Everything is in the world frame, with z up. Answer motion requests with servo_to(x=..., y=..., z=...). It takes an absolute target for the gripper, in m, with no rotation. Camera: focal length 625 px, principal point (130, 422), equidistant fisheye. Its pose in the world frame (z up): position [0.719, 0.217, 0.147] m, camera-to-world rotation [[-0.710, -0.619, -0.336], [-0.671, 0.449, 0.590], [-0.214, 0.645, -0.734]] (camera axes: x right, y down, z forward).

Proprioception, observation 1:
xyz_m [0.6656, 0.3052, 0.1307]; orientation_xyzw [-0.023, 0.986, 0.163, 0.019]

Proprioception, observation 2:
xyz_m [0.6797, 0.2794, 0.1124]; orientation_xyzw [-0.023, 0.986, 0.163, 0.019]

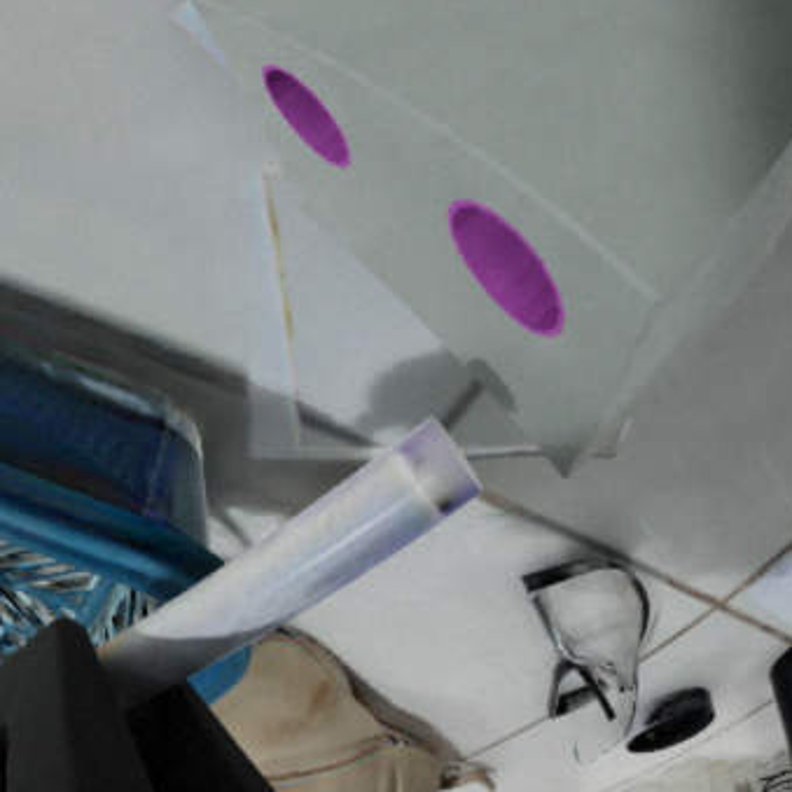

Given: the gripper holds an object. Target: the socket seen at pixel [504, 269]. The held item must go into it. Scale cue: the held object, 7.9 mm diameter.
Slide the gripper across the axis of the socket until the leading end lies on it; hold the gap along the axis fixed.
servo_to(x=0.6897, y=0.2793, z=0.1106)

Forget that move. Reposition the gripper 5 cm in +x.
servo_to(x=0.7297, y=0.2794, z=0.1124)
